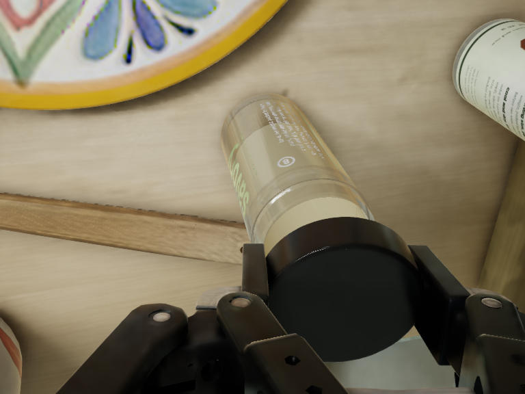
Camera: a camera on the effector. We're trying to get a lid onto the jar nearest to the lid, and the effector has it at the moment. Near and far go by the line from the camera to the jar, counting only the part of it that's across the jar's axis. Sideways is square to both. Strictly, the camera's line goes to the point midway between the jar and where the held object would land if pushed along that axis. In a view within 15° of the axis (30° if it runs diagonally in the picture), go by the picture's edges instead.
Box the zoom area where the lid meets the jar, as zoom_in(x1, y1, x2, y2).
zoom_in(170, 60, 470, 360)
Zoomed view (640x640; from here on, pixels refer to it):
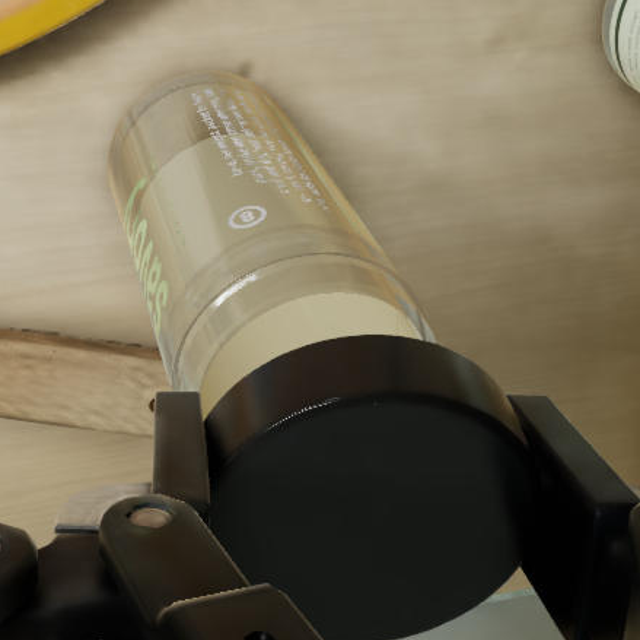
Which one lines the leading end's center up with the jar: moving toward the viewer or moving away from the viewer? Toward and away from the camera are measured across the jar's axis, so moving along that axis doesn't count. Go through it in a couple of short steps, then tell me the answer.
Leading end at (353, 469), jar at (315, 395)
Gap along the axis ≈ 23.3 mm
Pushed straight on, it lands at (309, 379)
Its miss has a component of 17.3 px toward the viewer
Scale that way ≈ 4.44 px/mm
Offset = 17.3 / 4.44 = 3.9 mm
Answer: away
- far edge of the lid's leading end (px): (402, 572)
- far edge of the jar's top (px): (356, 479)
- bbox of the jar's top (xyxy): [188, 282, 441, 494]
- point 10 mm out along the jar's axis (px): (333, 431)
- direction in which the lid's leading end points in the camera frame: [-0.05, -0.54, 0.84]
